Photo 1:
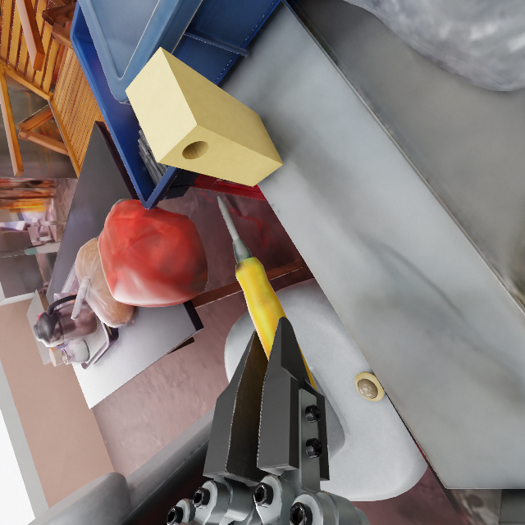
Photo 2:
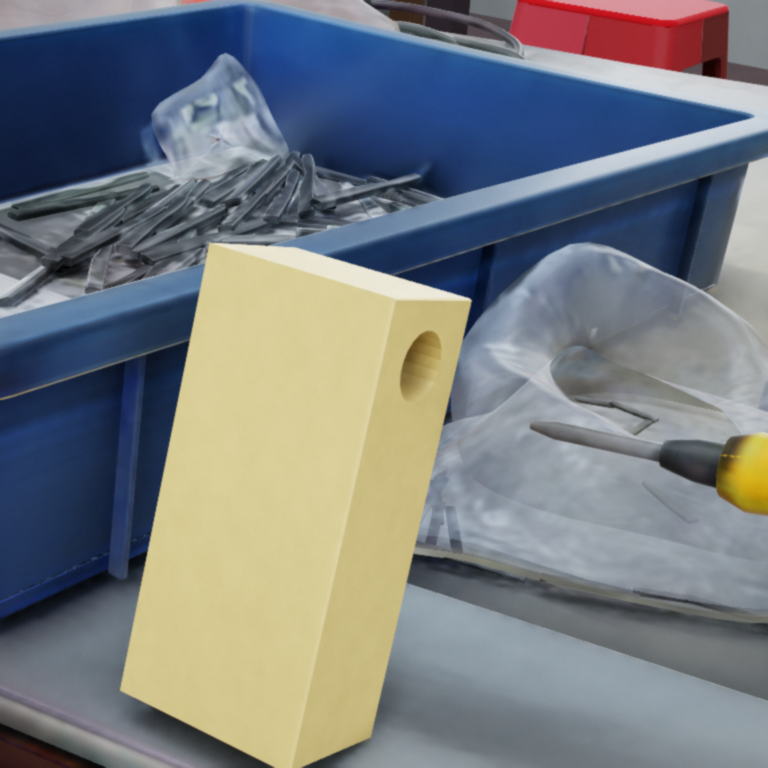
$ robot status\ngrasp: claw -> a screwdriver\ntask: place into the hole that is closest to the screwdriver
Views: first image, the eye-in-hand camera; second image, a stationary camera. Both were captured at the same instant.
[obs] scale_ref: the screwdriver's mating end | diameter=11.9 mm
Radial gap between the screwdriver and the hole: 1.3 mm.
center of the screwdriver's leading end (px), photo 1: [218, 196]
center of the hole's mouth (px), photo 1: [195, 150]
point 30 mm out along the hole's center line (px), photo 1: [219, 200]
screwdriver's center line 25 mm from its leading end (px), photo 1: [236, 239]
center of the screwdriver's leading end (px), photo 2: [531, 425]
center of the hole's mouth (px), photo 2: [421, 367]
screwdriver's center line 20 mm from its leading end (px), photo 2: [631, 446]
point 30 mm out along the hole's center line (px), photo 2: [557, 411]
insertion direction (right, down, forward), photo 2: [-0.83, -0.28, 0.49]
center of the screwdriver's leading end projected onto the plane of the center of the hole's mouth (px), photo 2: [412, 386]
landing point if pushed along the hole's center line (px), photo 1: [198, 153]

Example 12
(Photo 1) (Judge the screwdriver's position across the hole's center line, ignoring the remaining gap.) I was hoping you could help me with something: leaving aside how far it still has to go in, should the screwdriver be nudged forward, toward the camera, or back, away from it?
forward

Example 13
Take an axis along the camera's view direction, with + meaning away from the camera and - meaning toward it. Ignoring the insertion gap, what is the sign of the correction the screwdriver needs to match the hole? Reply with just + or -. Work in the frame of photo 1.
-

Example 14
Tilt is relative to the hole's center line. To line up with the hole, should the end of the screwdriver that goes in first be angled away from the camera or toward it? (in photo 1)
toward

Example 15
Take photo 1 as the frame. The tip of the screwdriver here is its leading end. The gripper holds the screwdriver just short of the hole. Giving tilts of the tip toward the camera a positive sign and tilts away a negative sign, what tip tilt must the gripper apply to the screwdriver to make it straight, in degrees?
+5°

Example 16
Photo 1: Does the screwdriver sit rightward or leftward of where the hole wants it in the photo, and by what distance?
Rightward, 0.6 mm

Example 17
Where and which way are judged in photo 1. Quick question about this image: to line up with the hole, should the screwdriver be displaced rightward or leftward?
It should be displaced leftward.

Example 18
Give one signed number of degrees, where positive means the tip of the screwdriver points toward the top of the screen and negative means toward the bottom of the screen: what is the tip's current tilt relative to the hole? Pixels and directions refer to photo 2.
-6

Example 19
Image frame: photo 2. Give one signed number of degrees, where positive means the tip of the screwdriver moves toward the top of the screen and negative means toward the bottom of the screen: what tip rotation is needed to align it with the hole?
6
